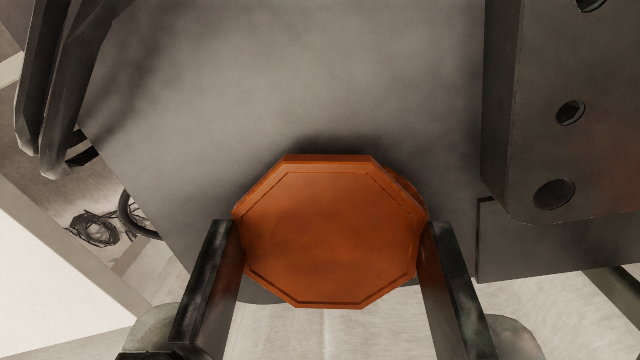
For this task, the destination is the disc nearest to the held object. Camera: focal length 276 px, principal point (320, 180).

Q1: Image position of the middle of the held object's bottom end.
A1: (327, 234)

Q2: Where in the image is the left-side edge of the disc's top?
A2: (260, 237)

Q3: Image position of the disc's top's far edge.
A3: (343, 290)

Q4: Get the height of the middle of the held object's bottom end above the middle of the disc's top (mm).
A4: 5.7 mm

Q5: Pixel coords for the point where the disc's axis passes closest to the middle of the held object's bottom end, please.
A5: (344, 247)

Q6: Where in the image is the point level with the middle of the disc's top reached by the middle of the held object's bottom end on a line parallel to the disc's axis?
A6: (328, 224)

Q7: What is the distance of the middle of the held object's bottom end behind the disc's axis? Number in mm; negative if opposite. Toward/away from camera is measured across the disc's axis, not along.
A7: -6.4

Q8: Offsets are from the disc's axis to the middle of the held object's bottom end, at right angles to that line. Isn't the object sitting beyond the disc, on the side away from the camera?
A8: No

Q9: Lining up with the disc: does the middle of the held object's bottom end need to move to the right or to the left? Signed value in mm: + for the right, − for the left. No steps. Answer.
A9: 5.9

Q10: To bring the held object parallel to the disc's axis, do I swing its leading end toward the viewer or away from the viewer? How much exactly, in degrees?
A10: Toward, 5°

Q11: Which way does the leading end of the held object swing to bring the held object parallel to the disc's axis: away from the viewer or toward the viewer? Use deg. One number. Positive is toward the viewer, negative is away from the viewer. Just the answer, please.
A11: 5
